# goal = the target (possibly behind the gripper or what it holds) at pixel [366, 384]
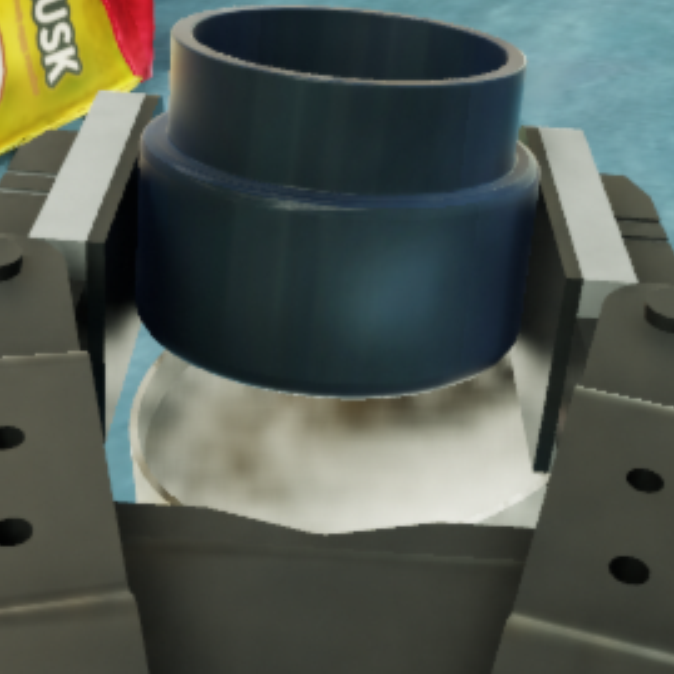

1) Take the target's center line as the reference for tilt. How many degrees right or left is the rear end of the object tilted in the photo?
12° right.
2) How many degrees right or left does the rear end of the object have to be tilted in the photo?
12° left.
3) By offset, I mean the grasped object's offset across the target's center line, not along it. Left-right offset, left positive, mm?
3 mm
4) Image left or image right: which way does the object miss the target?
Image left
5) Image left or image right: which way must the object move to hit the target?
Image right
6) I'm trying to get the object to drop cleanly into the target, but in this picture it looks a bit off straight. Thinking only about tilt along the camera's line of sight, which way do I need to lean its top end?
Toward the camera
